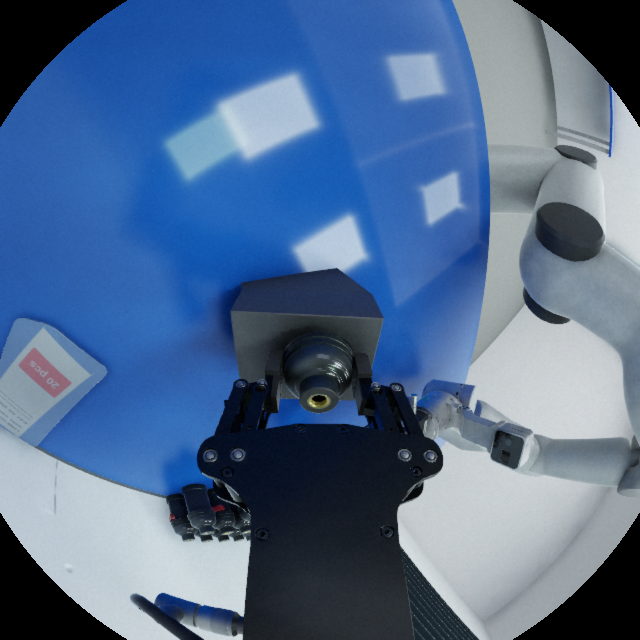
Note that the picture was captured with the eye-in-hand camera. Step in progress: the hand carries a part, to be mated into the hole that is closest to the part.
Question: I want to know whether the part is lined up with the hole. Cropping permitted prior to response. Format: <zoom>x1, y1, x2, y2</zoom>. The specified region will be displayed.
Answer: <zoom>220, 250, 400, 430</zoom>
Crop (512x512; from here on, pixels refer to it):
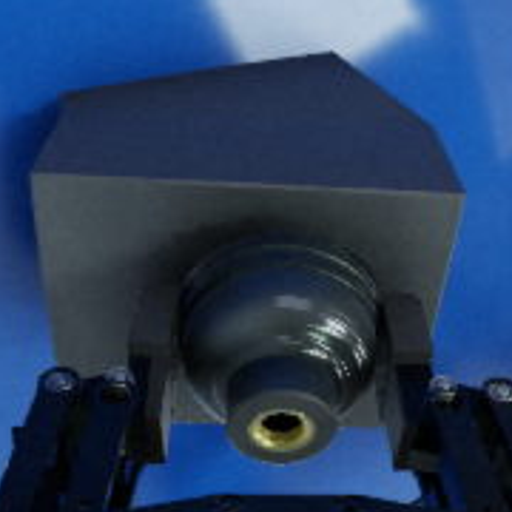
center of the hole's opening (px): (282, 319)
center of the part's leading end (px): (278, 315)
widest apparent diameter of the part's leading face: 202 px
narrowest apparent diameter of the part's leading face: 155 px
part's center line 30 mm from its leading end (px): (281, 426)
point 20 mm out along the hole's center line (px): (285, 384)
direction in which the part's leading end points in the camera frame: [-0.02, -0.51, 0.86]
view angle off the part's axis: 40 deg
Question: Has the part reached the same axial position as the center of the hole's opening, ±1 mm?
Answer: no
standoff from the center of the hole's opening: 7.2 mm
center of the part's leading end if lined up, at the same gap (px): (283, 341)
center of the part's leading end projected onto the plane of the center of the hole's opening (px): (277, 294)
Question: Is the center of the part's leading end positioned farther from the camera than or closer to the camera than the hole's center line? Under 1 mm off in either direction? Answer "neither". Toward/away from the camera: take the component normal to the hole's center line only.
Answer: closer
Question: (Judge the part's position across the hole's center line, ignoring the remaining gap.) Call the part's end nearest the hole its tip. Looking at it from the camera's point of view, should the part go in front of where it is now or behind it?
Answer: behind
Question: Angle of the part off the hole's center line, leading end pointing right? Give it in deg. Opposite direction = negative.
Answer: 0
